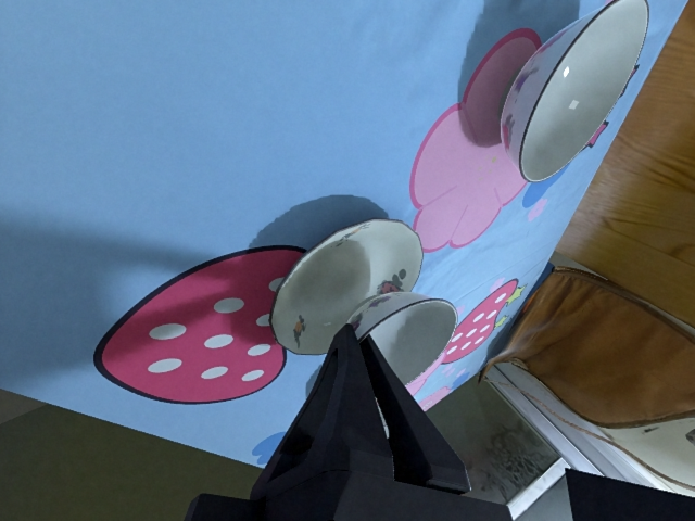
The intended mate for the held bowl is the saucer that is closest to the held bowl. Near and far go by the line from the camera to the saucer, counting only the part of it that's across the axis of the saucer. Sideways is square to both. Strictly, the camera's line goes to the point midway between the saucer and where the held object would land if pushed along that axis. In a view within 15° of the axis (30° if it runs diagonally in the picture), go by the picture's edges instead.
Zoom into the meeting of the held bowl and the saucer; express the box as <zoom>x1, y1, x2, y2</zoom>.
<zoom>190, 170, 440, 420</zoom>
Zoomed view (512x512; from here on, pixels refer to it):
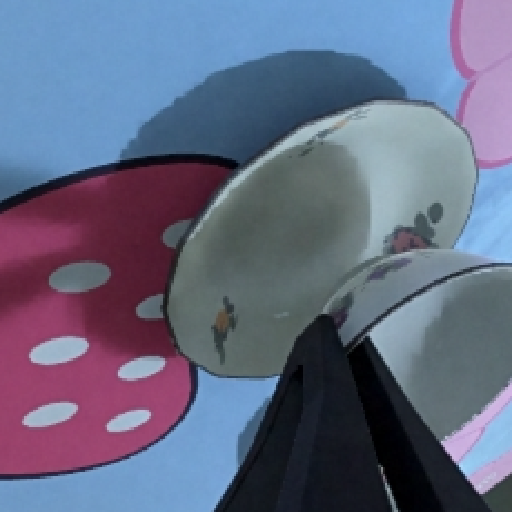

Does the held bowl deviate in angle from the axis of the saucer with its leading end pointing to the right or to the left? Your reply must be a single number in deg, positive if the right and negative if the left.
1

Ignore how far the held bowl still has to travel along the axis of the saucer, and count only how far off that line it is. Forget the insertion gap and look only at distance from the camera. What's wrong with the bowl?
Too far from the camera.

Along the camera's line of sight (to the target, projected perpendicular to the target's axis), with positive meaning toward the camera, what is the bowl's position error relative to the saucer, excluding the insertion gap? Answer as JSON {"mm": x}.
{"mm": -24.0}

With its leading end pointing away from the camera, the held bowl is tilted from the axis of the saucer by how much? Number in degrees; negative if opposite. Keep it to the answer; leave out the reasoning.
5

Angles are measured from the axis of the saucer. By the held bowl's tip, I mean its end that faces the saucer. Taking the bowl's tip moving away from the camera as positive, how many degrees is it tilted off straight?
5°
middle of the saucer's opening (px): (340, 258)
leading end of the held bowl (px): (370, 298)
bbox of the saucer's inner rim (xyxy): [170, 107, 473, 376]
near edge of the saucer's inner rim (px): (262, 157)
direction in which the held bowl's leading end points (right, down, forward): [-0.44, -0.53, 0.73]
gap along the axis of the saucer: 5.1 mm
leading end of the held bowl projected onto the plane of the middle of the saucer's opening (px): (362, 288)
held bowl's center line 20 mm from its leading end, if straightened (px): (404, 341)
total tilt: 5°
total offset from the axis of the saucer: 24.0 mm
